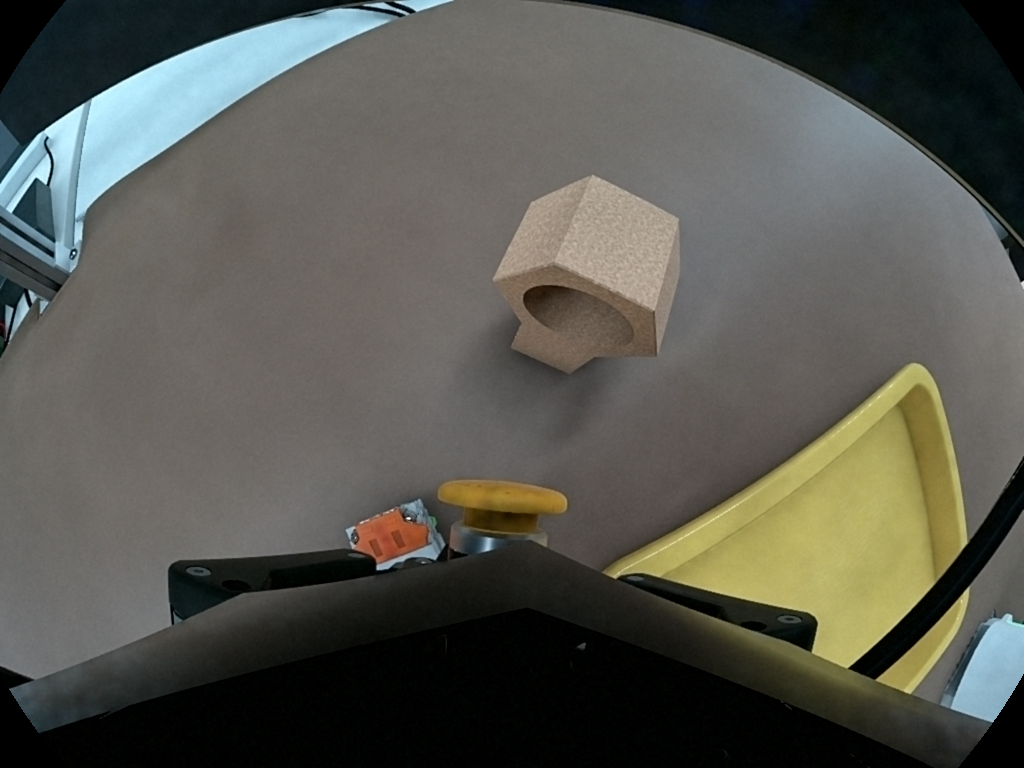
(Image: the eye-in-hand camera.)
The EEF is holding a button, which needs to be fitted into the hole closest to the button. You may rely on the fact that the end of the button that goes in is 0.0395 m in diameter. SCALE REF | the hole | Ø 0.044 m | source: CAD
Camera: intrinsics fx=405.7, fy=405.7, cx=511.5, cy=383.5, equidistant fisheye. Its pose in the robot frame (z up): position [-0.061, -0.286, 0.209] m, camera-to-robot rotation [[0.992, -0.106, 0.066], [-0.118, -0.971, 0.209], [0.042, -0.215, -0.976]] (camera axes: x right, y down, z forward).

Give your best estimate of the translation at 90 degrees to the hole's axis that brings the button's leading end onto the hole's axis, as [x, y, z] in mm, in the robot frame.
[2.7, -1.5, -13.5]
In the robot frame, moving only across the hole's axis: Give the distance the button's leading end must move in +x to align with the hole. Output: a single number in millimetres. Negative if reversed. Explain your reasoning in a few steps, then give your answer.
Move right ≈ 2.6 mm, along [0.87, -0.49, 0.04]
Move away from the camera ≈ 13.7 mm, along [0.04, -0.02, -1.00]
x: 2.6 × 0.87 + 13.7 × 0.04 = 2.8 mm
Answer: 2.8
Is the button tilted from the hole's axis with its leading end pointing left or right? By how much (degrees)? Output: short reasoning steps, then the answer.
Leading end at [504, 481]
10 mm back along its center line: [501, 513]
If it were straight, that would be at [491, 511]
The difference has a component of 9.5 px right
At about 3.27 px/mm, that's 9.5 / 3.27 = 2.9 mm
Its back end leans asin(2.9 / 10) = 17° that way, so its leading end points left
Answer: 17° left
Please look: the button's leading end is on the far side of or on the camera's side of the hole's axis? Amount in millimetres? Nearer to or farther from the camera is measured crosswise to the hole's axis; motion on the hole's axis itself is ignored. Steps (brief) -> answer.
Leading end at [504, 481], hole at [577, 319]
Gap along the axis ≈ 64.6 mm
Pushed straight in, it lands at [576, 301]
Its miss has a component of 16.3 px towards the camera
Scale that way ≈ 1.19 px/mm
Offset = 16.3 / 1.19 = 13.7 mm
Answer: 13.7 mm to the camera's side
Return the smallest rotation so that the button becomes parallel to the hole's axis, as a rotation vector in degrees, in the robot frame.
[0, 0, -17]
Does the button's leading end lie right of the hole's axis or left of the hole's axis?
Left
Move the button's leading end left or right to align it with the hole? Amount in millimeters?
2.6 mm right
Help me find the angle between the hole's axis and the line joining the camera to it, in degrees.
66
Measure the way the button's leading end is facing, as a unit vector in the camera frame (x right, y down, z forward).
[0.09, -0.97, 0.22]
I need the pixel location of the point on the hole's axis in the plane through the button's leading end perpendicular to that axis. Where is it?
[511, 483]
